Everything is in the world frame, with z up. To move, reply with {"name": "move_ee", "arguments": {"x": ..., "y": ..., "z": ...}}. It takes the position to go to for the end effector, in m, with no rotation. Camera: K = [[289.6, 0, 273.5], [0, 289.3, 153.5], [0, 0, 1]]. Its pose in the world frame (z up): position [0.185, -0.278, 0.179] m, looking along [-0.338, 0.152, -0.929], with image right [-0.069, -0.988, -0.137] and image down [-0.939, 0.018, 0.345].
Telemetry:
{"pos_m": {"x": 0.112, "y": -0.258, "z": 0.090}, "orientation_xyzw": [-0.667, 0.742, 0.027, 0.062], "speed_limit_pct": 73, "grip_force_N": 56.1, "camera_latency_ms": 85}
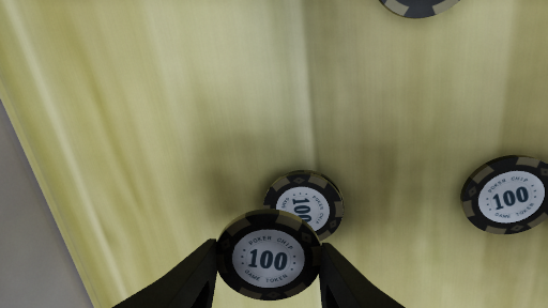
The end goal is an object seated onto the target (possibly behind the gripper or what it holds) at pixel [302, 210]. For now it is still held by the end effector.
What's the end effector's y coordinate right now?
-0.258

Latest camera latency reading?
85 ms

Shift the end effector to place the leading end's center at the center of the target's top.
{"name": "move_ee", "arguments": {"x": 0.108, "y": -0.269, "z": 0.051}}

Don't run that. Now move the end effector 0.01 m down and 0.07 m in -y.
{"name": "move_ee", "arguments": {"x": 0.112, "y": -0.328, "z": 0.080}}
